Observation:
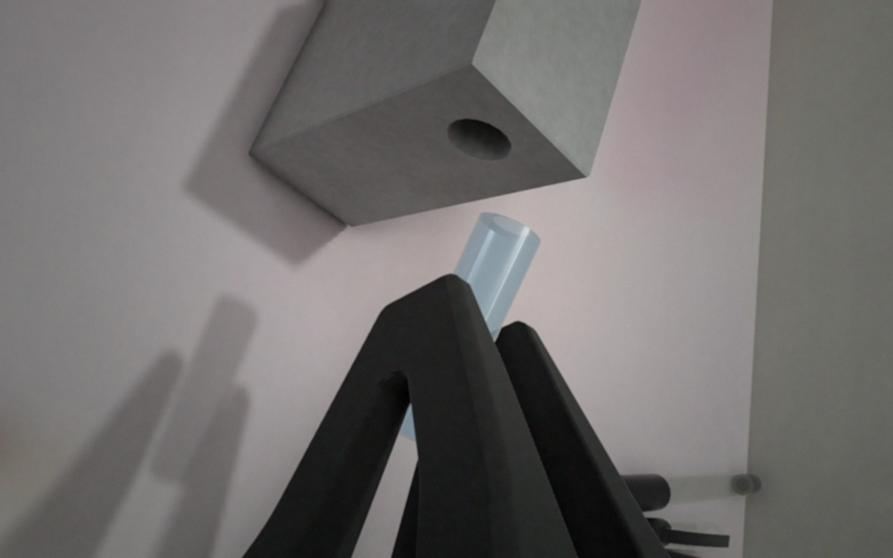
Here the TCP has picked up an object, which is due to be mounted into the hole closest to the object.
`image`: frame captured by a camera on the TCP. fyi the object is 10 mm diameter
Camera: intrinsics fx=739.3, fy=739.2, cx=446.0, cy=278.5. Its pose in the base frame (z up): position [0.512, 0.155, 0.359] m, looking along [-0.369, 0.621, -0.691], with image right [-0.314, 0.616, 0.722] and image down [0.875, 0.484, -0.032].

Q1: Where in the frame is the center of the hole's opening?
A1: [479, 140]
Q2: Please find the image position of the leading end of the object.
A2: [510, 226]
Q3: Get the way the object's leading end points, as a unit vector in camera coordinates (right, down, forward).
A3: [0.42, -0.89, 0.20]
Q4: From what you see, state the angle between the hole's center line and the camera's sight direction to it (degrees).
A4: 57°
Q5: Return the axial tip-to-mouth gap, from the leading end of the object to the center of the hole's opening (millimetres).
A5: 13.6 mm
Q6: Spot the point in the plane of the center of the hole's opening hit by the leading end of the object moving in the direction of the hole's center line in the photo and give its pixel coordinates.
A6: [535, 151]
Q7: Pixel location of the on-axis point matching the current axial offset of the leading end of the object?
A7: [452, 213]
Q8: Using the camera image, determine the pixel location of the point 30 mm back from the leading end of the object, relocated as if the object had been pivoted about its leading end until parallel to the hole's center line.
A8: [446, 418]
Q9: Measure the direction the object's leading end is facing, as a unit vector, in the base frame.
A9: [-0.98, -0.05, 0.20]
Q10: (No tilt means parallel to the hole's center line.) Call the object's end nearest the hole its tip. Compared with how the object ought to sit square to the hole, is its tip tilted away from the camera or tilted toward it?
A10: Toward it
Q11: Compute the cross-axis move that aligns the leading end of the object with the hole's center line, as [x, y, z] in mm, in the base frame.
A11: [0.0, -4.9, -7.8]
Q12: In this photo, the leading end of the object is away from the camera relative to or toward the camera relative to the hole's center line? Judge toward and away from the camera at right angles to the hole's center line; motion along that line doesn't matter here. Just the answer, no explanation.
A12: toward
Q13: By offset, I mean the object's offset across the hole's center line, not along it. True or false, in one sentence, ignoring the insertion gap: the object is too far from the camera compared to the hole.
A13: False, it is not too far from the camera.
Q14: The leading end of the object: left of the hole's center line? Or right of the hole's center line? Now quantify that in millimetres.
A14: right, 8.9 mm
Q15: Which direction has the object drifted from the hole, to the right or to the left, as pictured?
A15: It has drifted to the right.
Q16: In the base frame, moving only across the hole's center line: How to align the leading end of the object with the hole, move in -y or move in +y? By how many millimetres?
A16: -y, 4.9 mm
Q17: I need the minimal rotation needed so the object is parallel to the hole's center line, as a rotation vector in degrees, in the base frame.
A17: [0, -11, -3]
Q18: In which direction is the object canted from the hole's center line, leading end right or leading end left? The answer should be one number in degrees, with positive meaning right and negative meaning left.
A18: +6
